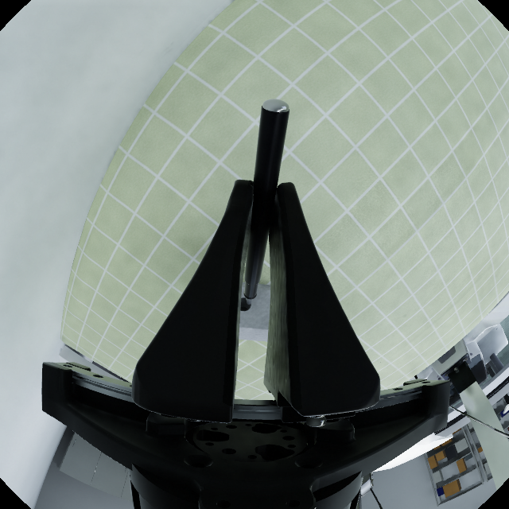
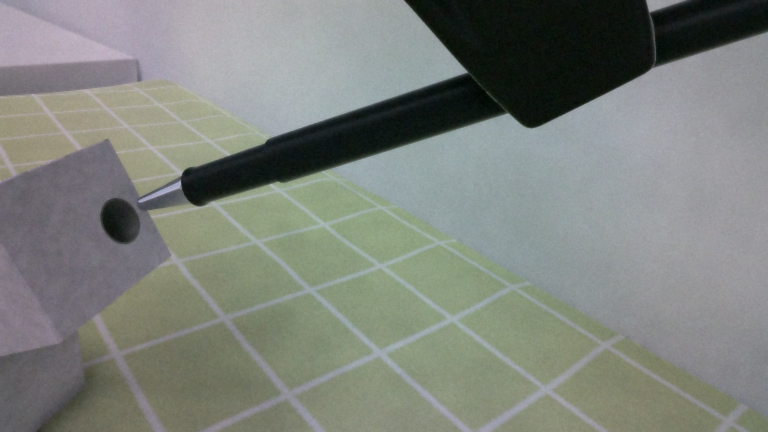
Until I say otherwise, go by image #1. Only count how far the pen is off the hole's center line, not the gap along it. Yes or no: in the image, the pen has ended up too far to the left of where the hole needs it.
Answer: No
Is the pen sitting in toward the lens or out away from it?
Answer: in
